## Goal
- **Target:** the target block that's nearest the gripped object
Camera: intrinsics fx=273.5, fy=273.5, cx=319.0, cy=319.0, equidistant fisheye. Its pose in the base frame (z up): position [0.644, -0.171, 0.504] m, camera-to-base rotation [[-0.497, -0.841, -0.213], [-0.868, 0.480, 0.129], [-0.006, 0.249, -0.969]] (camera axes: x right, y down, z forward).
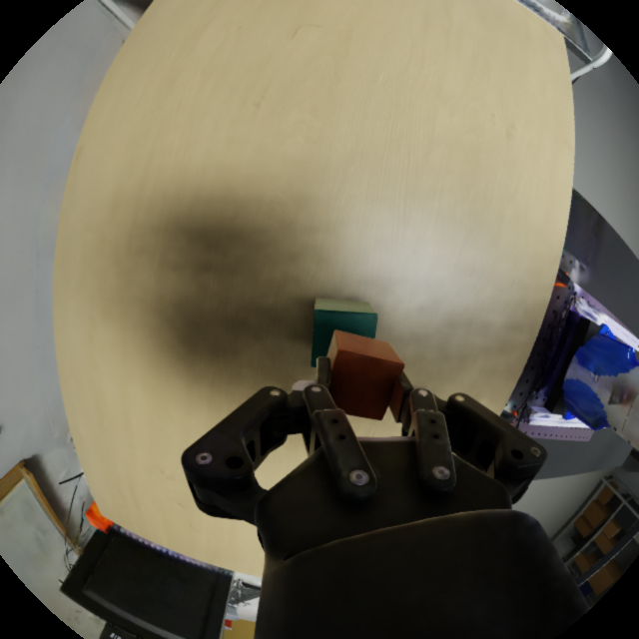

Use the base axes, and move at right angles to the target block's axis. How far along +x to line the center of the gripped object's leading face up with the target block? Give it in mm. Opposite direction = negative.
5

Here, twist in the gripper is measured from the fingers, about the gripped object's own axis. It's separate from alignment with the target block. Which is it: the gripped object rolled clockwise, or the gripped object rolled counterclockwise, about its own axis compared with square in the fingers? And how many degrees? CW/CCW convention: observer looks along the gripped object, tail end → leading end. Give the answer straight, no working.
10° clockwise

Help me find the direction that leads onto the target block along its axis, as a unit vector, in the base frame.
[0.00, 0.00, -1.00]

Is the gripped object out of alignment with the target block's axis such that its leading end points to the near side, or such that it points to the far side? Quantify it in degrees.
1° to the far side

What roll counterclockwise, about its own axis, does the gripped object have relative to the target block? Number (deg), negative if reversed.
-11

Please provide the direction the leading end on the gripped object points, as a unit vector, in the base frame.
[-0.01, 0.01, -1.00]

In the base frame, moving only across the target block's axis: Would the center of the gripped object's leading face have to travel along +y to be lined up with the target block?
Yes

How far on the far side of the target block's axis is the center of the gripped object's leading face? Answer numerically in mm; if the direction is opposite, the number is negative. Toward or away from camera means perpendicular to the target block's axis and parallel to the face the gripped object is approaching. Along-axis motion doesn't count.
5

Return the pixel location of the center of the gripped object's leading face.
(354, 361)

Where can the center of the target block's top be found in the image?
(343, 341)

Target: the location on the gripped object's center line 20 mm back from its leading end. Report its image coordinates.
(358, 374)

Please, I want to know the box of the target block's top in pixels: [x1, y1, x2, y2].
[310, 309, 378, 371]

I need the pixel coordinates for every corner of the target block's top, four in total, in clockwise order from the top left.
(313, 309), (378, 313), (370, 371), (310, 367)

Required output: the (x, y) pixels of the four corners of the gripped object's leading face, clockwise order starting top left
(334, 328), (389, 342), (371, 391), (319, 380)

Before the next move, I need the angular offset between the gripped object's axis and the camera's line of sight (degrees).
24

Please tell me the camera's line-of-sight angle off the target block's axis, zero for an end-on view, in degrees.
20

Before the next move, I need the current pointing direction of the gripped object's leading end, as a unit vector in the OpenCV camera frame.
[0.00, -0.24, 0.97]

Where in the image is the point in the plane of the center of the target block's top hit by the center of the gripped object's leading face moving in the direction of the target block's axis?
(349, 345)

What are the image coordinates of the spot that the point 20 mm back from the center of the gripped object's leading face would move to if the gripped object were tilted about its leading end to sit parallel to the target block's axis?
(357, 374)
